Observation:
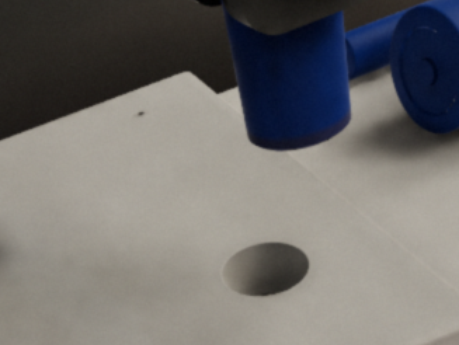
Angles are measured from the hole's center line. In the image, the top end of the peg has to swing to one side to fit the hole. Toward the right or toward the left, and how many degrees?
Toward the right, 2°
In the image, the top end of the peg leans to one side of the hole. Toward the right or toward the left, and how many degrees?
Toward the left, 2°
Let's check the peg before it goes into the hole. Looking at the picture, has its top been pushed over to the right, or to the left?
Left
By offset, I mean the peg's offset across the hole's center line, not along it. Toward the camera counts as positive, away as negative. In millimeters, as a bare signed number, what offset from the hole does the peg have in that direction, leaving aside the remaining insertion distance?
3.1
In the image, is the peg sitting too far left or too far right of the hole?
Right
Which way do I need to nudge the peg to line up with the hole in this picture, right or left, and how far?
Left, 9.1 mm
